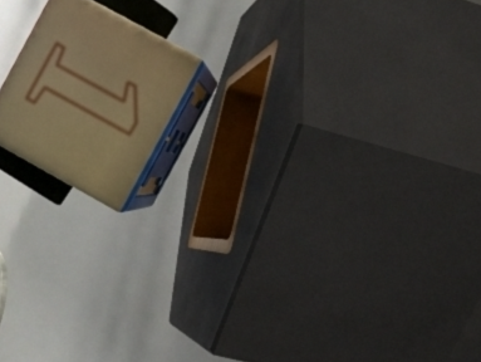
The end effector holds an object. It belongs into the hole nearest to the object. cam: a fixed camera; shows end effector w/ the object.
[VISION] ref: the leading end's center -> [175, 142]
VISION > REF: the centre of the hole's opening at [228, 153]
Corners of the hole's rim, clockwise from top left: [227, 87], [272, 51], [229, 239], [191, 238]
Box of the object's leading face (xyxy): [121, 58, 219, 215]
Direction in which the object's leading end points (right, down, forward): [0.87, 0.47, -0.12]
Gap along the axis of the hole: 10.5 mm
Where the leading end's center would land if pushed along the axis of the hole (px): [227, 156]

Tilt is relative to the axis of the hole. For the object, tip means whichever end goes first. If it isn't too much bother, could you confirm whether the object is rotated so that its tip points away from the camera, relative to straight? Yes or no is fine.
No

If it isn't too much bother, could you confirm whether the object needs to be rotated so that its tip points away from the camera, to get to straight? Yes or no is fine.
Yes

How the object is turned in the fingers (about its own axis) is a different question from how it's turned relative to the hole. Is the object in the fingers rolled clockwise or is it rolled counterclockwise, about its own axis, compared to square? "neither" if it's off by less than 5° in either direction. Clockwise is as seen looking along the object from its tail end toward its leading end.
Clockwise

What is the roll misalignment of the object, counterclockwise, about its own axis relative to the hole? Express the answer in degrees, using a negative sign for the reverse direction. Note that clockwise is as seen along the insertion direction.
-10

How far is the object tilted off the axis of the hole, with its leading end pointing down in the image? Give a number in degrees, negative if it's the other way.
13

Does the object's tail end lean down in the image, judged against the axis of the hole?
No

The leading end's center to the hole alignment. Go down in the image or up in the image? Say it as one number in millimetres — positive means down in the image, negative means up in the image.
-0.5
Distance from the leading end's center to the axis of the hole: 0.5 mm
